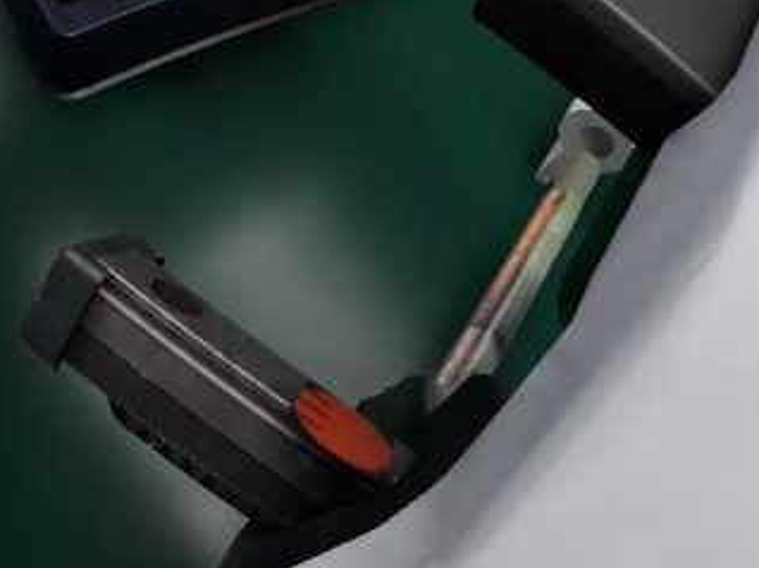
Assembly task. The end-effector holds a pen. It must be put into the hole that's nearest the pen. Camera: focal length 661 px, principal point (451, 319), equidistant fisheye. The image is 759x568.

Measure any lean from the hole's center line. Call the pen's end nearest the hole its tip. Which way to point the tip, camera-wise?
Away from the camera.

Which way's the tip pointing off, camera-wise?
Toward the camera.

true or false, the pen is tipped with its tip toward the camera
true

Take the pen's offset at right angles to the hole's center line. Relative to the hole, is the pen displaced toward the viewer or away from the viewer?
Toward the viewer
